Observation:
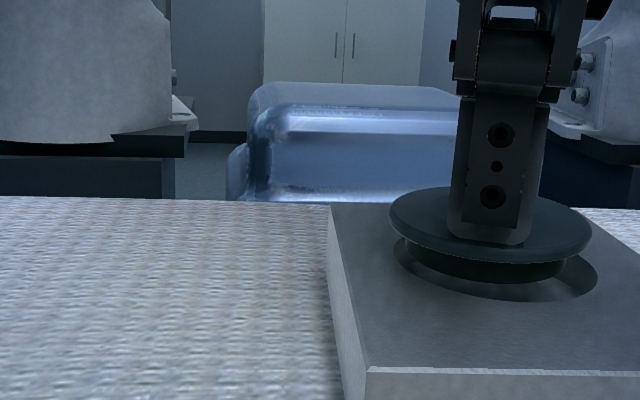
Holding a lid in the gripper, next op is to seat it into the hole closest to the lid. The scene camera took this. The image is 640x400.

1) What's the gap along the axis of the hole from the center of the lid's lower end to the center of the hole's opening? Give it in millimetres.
3 mm
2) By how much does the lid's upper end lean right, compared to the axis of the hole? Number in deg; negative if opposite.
-1
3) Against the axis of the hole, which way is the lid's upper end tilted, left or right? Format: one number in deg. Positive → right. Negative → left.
-1
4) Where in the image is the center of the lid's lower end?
(483, 251)
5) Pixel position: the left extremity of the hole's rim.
(394, 244)
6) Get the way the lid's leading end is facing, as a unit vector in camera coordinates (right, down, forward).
[-0.03, 0.95, 0.30]
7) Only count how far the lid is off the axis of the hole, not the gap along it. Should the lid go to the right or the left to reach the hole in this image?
The right
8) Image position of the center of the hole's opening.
(491, 259)
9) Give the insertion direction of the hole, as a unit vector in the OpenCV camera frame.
[-0.05, 0.96, 0.28]
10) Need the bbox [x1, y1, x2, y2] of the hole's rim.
[393, 226, 597, 302]
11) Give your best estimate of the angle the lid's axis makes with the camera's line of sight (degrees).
69
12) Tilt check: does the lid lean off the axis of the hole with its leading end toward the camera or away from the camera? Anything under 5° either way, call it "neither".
neither
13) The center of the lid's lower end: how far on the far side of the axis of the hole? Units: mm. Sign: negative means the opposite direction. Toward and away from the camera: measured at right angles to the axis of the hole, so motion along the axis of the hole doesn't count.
-2
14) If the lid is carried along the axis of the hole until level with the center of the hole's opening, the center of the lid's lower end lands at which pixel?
(482, 260)
